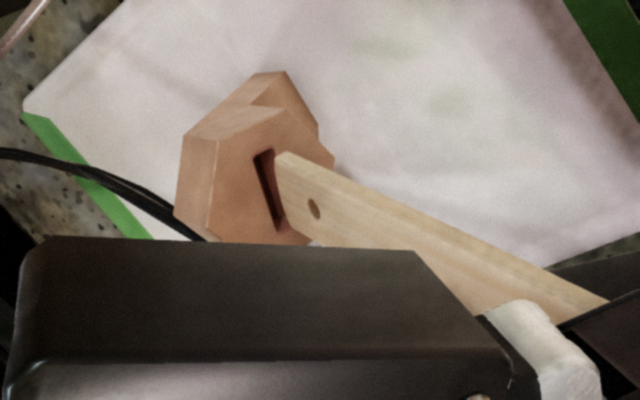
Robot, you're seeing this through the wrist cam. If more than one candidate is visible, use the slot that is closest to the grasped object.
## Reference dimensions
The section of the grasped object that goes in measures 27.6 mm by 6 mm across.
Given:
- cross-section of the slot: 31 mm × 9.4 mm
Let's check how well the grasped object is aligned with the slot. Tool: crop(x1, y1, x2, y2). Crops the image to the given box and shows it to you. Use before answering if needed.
crop(160, 0, 550, 390)
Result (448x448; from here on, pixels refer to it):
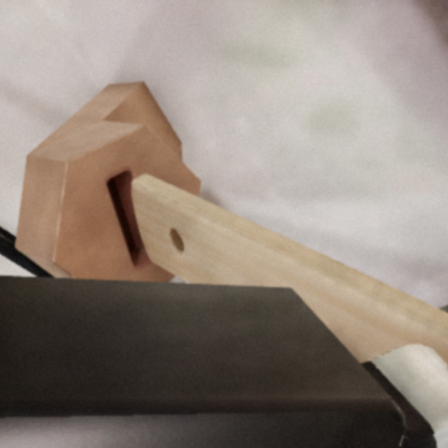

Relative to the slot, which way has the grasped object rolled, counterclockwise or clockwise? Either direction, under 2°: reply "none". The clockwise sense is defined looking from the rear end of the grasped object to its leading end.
none

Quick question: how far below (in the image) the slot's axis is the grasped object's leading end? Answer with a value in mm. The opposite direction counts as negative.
-2.0

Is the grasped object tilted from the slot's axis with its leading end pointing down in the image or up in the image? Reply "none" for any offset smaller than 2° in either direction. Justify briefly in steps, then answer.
Leading end at [143, 215]
50 mm back along its center line: [246, 269]
If it were straight, that would be at [257, 243]
The difference has a component of 27.6 px down in the image
At about 4.04 px/mm, that's 27.6 / 4.04 = 6.8 mm
Its rear end leans asin(6.8 / 50) = 8° that way, so its leading end points up in the image
Answer: Up

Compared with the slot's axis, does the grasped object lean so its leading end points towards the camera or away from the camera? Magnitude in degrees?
Away, 1°

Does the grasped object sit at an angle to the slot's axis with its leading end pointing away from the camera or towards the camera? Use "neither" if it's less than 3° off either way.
neither

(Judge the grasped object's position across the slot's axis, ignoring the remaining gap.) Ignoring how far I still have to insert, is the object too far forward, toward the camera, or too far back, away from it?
It's too far forward.

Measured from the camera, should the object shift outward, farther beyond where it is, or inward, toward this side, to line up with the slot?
Outward
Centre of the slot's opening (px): [132, 219]
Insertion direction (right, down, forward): [-0.61, -0.15, 0.78]
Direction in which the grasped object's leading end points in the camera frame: [-0.55, -0.28, 0.78]
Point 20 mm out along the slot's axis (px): [169, 229]
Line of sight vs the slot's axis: 35°
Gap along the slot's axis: 14.0 mm
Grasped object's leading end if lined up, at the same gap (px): [158, 225]
